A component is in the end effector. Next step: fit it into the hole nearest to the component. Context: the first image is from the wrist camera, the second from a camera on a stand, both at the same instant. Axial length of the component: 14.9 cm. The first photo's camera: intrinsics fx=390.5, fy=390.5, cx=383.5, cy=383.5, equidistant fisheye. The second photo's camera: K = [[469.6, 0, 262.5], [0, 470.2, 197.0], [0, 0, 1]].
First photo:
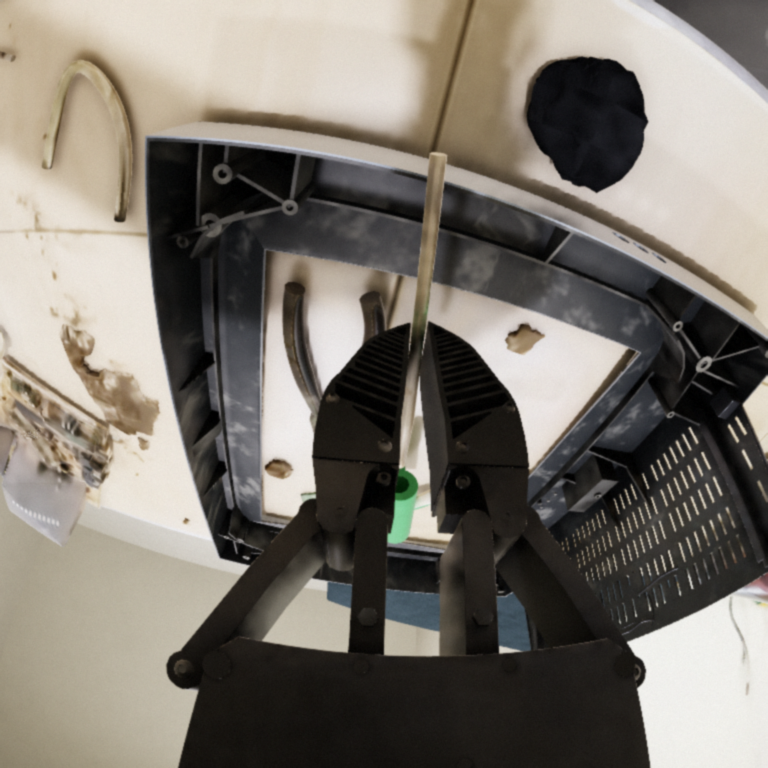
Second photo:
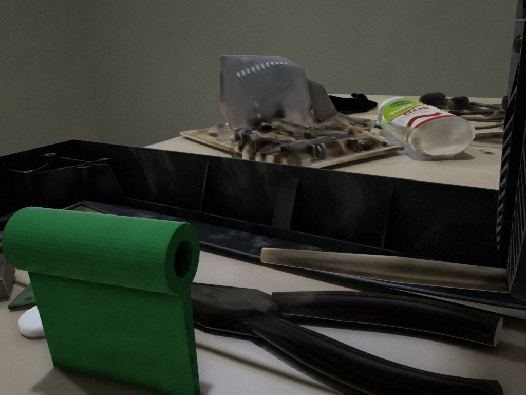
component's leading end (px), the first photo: (400, 465)
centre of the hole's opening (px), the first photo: (399, 484)
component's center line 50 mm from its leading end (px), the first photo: (409, 399)
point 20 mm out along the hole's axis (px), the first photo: (401, 464)
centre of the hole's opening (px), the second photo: (183, 258)
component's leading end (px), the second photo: (262, 255)
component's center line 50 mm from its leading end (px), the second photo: (451, 275)
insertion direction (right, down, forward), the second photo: [-0.94, -0.07, 0.33]
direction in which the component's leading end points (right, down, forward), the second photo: [-0.93, -0.06, 0.36]
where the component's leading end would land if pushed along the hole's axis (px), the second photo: (183, 245)
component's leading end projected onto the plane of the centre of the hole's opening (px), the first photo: (398, 490)

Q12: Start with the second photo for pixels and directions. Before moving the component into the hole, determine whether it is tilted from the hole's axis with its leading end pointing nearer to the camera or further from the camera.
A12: further

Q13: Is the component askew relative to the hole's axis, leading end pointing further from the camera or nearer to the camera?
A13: further

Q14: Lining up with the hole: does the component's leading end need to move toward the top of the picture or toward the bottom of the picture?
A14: down

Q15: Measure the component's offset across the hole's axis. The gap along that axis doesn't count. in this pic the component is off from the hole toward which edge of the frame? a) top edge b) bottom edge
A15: a

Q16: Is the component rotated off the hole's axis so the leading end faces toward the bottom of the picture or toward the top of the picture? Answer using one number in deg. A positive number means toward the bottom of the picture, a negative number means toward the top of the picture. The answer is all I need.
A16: 1

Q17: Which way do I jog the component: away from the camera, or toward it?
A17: away

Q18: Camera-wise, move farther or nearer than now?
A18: Farther
